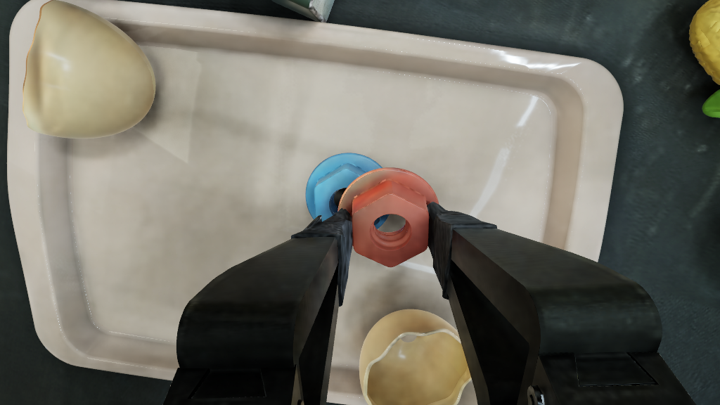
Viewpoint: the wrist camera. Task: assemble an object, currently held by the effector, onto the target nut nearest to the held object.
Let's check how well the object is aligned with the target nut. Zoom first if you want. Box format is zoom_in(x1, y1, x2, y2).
zoom_in(300, 60, 590, 350)
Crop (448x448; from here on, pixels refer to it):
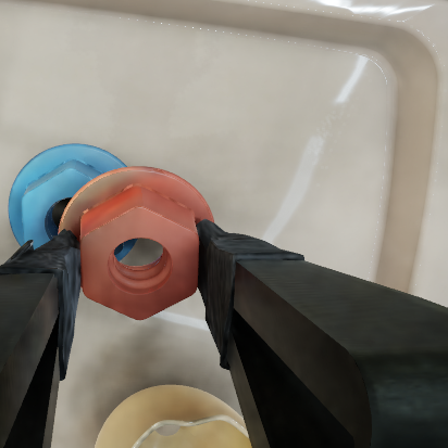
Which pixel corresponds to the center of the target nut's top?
(72, 224)
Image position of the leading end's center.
(136, 237)
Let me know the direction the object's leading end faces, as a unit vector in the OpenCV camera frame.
[0.00, -0.43, 0.90]
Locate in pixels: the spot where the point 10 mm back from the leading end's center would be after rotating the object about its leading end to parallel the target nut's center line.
(137, 251)
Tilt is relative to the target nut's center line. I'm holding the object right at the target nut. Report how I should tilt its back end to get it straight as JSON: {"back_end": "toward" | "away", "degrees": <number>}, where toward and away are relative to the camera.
{"back_end": "toward", "degrees": 10}
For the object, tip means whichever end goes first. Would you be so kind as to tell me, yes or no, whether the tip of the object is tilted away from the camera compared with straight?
No
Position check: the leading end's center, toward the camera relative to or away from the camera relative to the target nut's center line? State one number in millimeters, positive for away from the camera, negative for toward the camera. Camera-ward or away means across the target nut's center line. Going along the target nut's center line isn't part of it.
-1.8
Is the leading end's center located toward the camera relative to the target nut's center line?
Yes
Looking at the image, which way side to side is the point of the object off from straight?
Left
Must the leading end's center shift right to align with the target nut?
No
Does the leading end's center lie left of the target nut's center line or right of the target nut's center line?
Right
